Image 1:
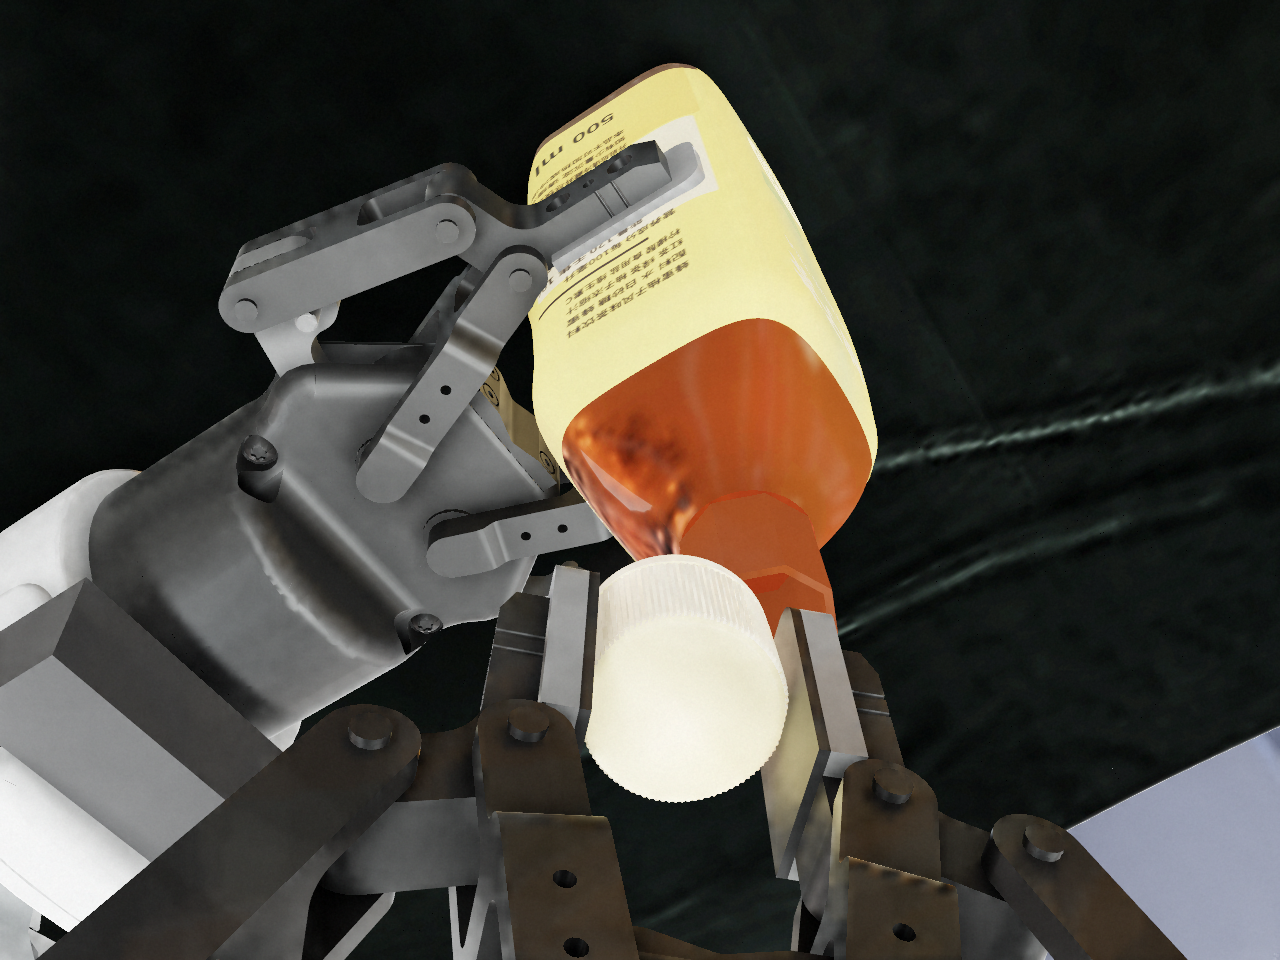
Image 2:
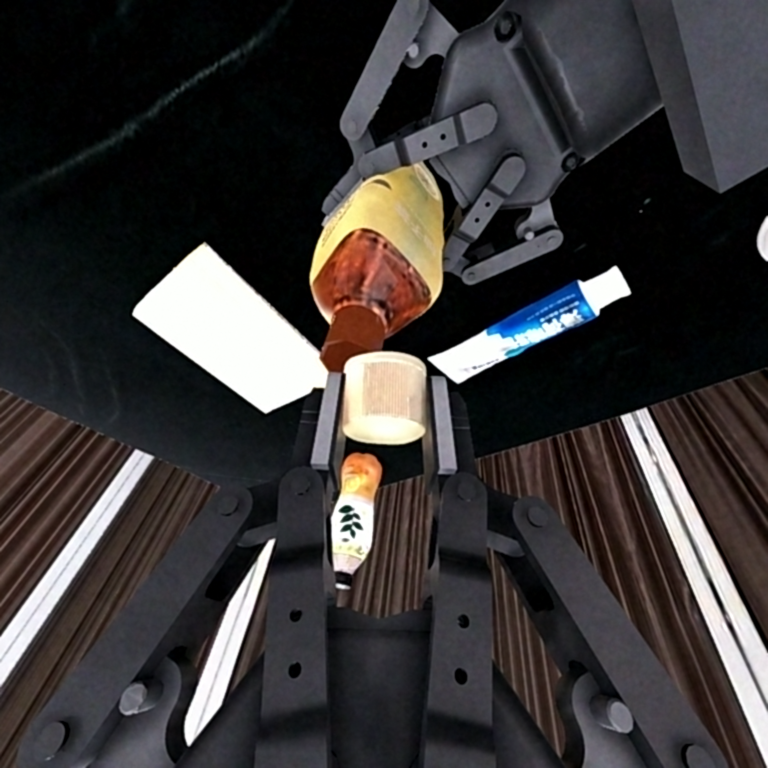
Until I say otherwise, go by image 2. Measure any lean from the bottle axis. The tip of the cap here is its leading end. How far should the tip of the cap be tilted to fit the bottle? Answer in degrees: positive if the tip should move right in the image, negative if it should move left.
+8.4°
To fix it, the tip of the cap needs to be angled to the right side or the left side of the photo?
It needs to be angled to the right side.
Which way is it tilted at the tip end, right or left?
left
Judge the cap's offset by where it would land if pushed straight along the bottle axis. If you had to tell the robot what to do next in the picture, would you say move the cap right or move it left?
I'd say move it left.
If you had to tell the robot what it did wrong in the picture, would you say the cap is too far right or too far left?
I'd say it's too far right.
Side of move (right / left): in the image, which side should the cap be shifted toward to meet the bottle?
Left
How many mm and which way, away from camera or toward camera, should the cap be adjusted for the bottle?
4.8 mm away from the camera.
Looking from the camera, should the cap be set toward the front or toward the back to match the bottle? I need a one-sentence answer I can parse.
It should be set toward the back.
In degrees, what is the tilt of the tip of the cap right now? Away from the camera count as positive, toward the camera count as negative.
-14.6°
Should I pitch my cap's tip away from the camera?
Yes.
